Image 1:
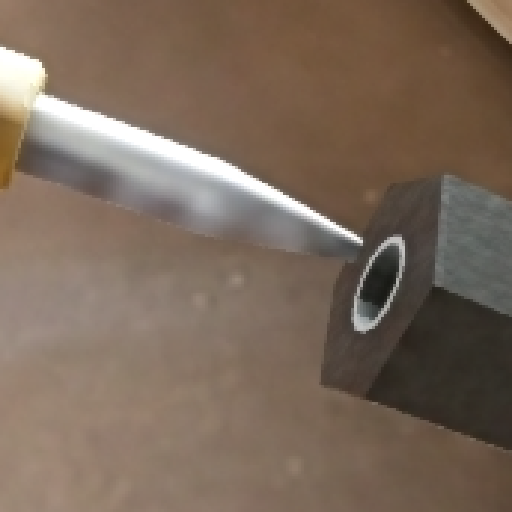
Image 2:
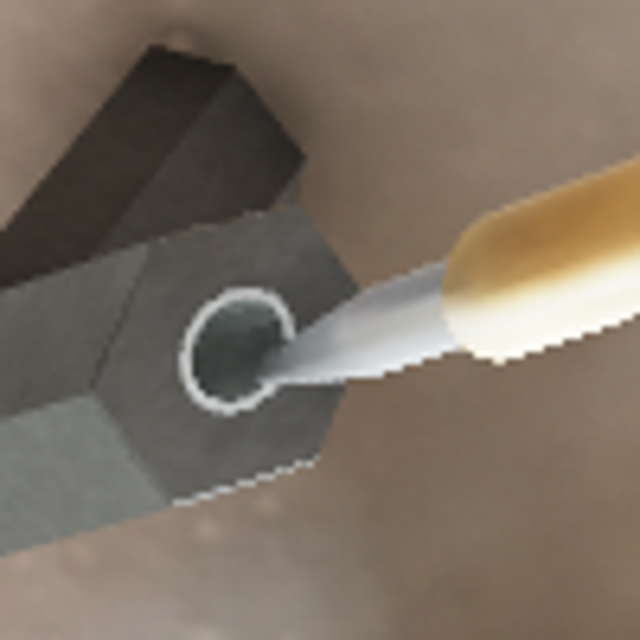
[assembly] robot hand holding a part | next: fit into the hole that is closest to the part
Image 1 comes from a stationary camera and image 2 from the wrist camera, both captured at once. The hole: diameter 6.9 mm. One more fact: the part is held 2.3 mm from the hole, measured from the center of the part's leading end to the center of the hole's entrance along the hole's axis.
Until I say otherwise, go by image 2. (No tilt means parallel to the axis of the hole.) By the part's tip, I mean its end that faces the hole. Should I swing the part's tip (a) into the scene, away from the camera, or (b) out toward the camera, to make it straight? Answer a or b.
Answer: a
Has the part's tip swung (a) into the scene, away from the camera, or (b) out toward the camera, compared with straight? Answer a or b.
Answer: b
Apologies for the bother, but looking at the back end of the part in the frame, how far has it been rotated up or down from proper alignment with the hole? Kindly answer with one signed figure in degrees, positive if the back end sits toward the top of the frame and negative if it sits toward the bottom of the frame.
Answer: +2°
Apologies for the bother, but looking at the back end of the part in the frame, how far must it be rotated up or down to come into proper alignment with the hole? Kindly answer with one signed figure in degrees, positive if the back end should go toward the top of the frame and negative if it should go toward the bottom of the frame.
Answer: -2°
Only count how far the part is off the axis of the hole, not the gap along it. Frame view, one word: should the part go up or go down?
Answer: up
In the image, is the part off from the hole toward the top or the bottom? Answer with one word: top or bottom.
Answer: bottom
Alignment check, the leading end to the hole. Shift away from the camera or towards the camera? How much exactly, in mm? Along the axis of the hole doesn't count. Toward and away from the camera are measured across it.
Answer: Towards, 0.6 mm
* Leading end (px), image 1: (356, 250)
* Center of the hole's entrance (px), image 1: (378, 283)
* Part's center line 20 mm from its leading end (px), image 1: (104, 159)
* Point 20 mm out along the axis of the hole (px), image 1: (132, 185)
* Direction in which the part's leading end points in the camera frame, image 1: [0.91, 0.31, 0.27]
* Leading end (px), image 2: (268, 369)
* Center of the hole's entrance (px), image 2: (238, 349)
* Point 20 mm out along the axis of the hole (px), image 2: (399, 299)
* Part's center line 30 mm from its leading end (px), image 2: (543, 270)
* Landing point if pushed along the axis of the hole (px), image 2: (250, 375)
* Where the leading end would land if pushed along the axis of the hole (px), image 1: (382, 261)
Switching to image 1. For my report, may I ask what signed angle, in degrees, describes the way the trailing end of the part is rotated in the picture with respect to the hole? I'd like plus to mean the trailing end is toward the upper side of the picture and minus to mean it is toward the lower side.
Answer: -2°
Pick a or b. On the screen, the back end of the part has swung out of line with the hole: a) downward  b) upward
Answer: a
